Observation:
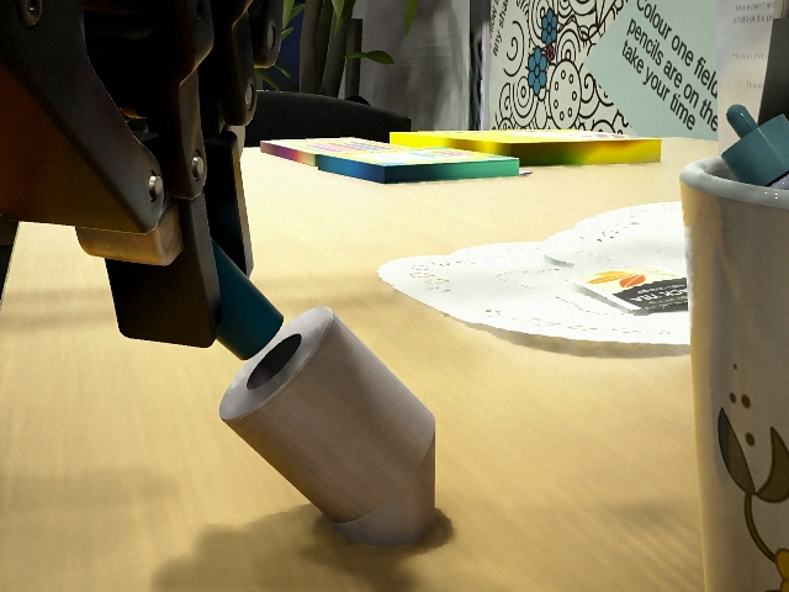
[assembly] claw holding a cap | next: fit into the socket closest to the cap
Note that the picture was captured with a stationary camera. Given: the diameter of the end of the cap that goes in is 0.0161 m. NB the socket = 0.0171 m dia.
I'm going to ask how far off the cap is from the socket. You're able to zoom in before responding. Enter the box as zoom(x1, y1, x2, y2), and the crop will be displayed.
zoom(200, 270, 340, 410)
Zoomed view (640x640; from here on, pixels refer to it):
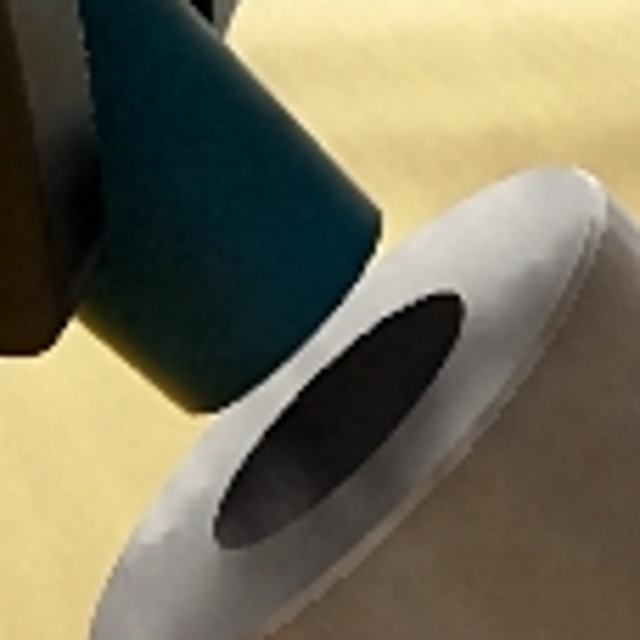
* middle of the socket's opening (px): (338, 418)
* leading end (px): (288, 315)
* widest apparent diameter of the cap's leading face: 284 px
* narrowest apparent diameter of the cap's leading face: 68 px
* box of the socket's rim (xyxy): [213, 291, 464, 549]
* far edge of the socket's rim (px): (305, 385)
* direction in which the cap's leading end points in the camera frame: [0.67, 0.68, 0.30]
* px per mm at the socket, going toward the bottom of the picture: 20.3
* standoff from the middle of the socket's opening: 5.7 mm
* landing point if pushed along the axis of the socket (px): (367, 393)
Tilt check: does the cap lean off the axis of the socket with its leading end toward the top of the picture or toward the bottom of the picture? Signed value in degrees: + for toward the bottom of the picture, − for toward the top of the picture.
-0.8
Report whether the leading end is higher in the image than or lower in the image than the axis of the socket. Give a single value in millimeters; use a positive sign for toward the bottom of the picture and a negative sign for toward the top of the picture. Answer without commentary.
-1.9
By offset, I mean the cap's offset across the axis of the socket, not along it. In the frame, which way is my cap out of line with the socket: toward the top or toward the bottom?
top
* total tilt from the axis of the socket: 1.3°
